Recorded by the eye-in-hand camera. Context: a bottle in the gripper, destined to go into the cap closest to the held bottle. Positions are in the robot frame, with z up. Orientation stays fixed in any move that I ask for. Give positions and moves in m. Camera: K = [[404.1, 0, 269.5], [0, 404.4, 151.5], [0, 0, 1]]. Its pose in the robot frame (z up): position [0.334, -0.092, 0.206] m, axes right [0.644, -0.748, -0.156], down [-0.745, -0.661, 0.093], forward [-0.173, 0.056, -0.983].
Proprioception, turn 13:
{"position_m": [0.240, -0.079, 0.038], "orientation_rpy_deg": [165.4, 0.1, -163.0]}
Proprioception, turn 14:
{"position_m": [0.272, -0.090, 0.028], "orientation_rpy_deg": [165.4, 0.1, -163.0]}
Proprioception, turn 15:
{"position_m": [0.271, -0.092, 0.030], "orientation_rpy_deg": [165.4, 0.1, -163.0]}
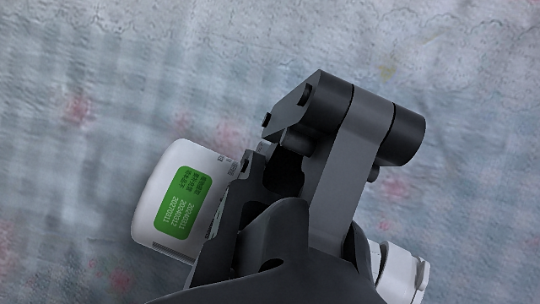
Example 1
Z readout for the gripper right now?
0.030

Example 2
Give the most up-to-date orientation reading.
[165.4, 0.1, -163.0]

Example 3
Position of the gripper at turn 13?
[0.240, -0.079, 0.038]
